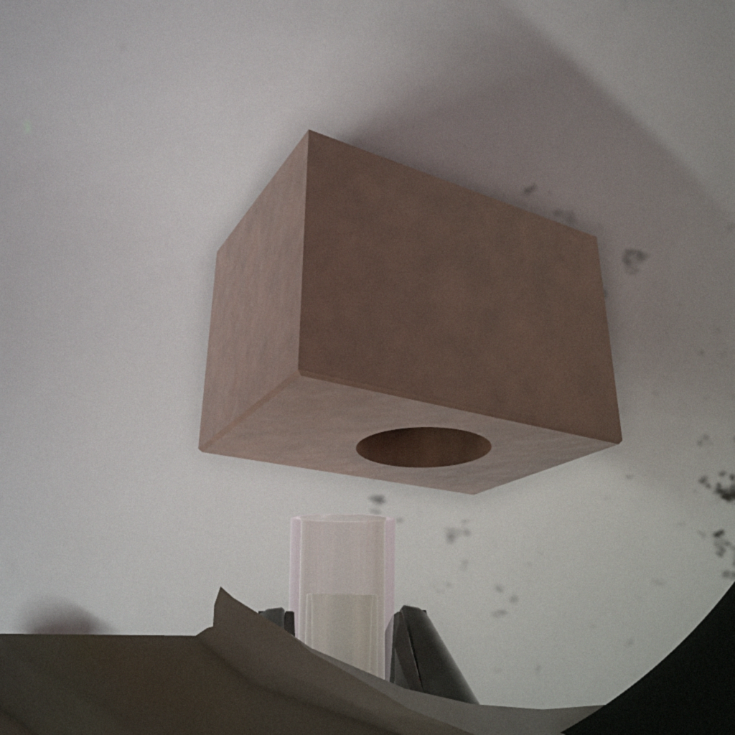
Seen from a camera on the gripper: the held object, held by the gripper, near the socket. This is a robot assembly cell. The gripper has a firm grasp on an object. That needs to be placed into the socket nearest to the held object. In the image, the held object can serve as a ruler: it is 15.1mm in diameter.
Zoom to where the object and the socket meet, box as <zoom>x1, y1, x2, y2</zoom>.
<zoom>130, 285, 580, 735</zoom>
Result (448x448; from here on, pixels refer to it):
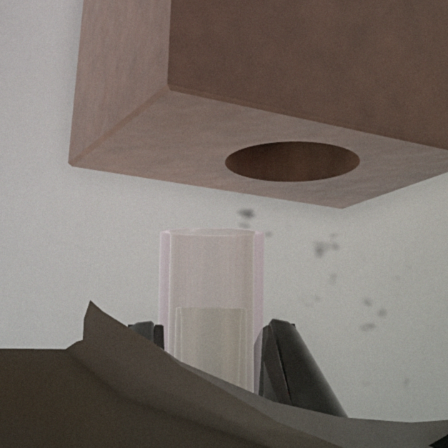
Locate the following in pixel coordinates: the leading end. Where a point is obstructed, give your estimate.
(212, 231)
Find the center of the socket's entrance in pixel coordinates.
(292, 163)
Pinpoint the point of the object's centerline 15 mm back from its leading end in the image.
(210, 340)
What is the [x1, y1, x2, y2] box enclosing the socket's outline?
[225, 141, 359, 181]
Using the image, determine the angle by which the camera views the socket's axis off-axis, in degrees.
73°
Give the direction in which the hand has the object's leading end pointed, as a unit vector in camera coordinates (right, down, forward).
[0.01, -0.97, 0.26]
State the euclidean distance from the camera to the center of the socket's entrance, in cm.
12.2 cm
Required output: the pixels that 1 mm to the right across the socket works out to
6.5
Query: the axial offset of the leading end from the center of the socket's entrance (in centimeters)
1.1 cm
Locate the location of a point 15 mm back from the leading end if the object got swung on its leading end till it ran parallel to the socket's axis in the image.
(210, 340)
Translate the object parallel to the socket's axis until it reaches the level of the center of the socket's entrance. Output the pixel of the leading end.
(213, 157)
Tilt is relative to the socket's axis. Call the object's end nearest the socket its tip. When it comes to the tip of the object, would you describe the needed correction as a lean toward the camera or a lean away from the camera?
Away
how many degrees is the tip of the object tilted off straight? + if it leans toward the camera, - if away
+8°
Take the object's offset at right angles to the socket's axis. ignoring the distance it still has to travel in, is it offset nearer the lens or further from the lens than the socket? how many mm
nearer the lens, 3 mm
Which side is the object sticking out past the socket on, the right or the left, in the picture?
left
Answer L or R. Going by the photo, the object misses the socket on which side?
L
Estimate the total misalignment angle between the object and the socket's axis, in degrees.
8°
